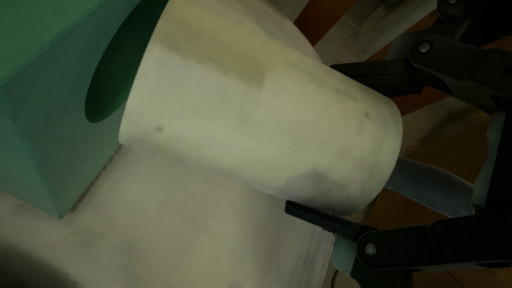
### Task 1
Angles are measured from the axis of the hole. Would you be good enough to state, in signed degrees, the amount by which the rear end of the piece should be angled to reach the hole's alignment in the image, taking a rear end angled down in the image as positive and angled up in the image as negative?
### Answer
+10°
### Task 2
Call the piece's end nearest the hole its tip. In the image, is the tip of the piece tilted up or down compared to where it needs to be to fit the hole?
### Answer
down
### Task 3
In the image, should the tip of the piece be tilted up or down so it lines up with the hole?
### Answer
up
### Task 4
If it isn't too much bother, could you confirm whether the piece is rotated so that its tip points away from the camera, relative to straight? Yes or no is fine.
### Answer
No
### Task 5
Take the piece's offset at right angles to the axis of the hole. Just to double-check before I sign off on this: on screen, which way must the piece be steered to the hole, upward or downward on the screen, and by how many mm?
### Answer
Upward, 1.1 mm
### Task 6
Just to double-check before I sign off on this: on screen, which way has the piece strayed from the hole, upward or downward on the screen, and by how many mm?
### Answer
Downward, 1.1 mm
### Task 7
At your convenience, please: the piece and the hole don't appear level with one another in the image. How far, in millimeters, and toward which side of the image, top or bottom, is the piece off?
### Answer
Toward the bottom, 1.1 mm
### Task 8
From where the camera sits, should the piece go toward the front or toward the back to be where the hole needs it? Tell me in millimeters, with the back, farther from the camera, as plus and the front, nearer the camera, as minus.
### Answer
+5.0 mm
